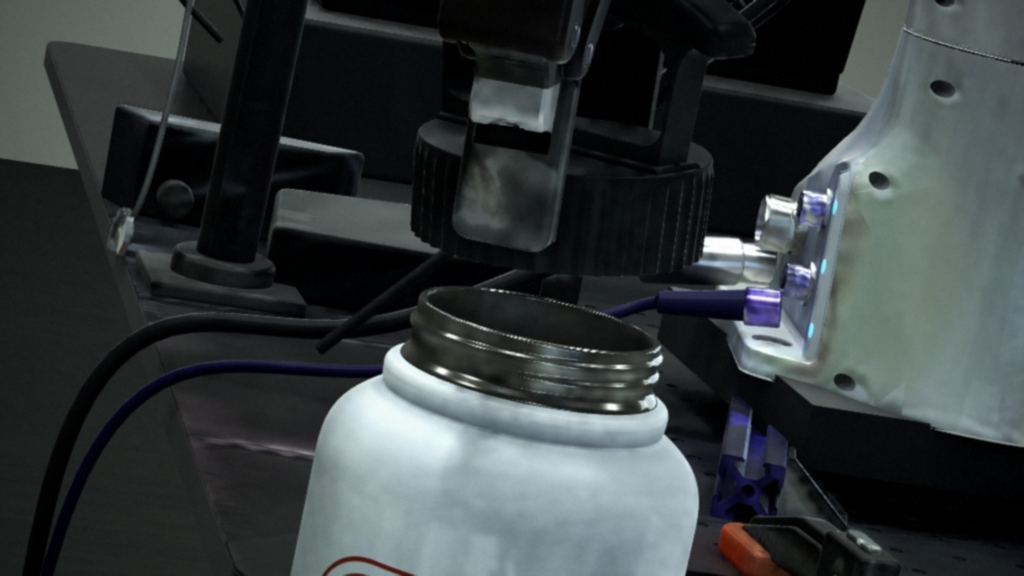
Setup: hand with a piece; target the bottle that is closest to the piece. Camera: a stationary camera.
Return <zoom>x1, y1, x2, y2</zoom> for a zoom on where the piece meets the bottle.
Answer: <zoom>290, 40, 710, 460</zoom>
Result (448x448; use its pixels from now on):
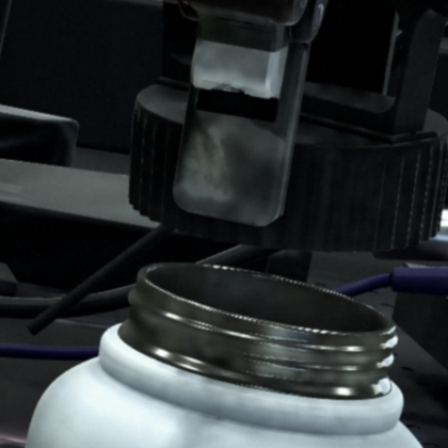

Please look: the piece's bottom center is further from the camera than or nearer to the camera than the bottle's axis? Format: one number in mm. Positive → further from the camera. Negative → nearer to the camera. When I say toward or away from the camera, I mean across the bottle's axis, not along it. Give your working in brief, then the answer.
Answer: Bottom at (284, 214), bottle at (267, 296)
Gap along the axis ≈ 17.8 mm
Pushed straight on, it lands at (267, 292)
Its miss has a component of 3.7 px further from the camera
Scale that way ≈ 0.84 px/mm
Offset = 3.7 / 0.84 = 4.4 mm
=> 4.4

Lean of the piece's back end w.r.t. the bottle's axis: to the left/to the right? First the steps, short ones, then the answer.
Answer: Bottom at (284, 214)
10 mm back along its center line: (288, 169)
If it were straight, that would be at (293, 169)
The difference has a component of 5.0 px to the left
At about 4.6 px/mm, that's 5.0 / 4.6 = 1.1 mm
Its back end leans asin(1.1 / 10) = 6° that way, so its bottom points to the right
=> left

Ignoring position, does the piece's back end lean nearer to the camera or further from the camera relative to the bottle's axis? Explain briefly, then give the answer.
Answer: If it were straight, the piece would be seen about 81° from end-on
It's seen about 77° from end-on
Its back end leans 81 - 77 = 4° nearer to the camera, so its bottom points further from the camera
=> nearer
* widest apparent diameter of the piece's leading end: 313 px
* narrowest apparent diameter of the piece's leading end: 71 px
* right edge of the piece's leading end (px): (440, 230)
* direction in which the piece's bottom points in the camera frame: [-0.09, 0.97, 0.24]
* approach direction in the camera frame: [-0.21, 0.96, 0.18]
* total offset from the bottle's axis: 4.5 mm
